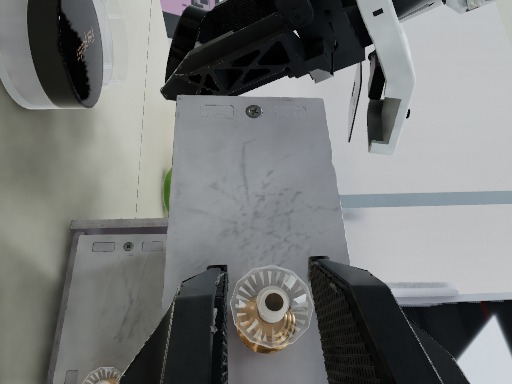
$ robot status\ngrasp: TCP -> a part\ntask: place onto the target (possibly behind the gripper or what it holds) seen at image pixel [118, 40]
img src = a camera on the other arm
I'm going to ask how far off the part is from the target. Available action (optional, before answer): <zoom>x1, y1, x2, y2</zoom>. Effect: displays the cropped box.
<zoom>60, 0, 230, 170</zoom>
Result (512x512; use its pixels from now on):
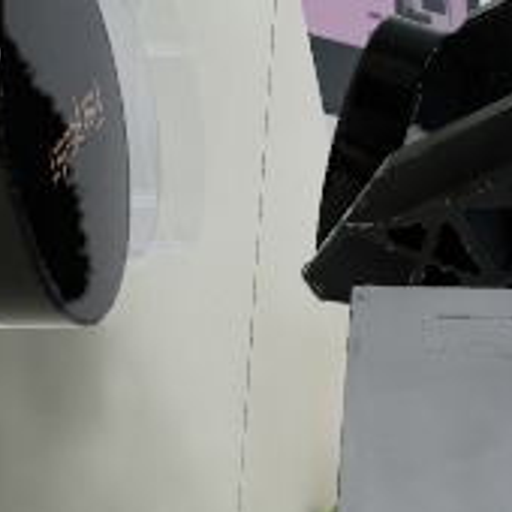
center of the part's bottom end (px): (361, 160)
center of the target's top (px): (176, 122)
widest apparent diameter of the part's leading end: 291 px
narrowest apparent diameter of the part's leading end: 61 px
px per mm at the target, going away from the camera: 1.3
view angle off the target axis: 76 degrees
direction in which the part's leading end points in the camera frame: [-0.96, -0.28, -0.03]
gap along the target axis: 33.0 mm
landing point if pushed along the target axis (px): (181, 162)
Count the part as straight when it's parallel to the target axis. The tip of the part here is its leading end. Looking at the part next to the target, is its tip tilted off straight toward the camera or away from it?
Its tip is tilted off away from the camera.
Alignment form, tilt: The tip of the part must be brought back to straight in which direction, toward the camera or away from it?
The tip must be brought back 6° toward the camera.
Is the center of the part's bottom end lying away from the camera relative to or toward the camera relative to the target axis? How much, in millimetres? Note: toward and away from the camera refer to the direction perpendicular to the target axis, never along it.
Can't tell exactly from this view: probably between 1.0 mm toward and 9.0 mm away. I'd look again from closer, or from another side.
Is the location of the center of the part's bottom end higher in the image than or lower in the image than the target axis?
lower
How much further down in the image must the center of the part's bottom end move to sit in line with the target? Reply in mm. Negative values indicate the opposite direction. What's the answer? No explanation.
-7.1
